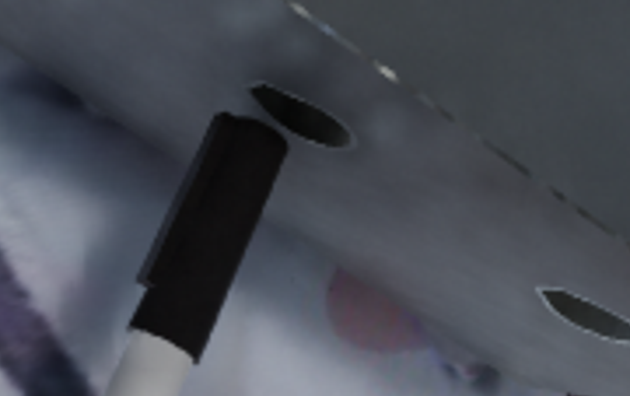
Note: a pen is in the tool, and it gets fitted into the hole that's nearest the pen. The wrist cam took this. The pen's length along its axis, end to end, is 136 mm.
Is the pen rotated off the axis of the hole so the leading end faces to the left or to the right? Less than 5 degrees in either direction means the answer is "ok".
ok
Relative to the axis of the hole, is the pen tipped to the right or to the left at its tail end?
Right
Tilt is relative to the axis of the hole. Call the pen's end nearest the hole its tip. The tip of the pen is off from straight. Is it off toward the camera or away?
away
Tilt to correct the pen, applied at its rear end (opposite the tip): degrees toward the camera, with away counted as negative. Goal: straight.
-4°
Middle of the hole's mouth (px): [299, 117]
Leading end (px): [254, 128]
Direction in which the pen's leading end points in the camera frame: [0.41, -0.77, 0.49]
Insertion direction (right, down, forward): [0.45, -0.79, 0.42]
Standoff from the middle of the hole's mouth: 0.40 cm
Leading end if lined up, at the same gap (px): [288, 140]
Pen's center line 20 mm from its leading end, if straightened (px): [193, 248]
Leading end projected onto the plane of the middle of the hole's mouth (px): [266, 105]
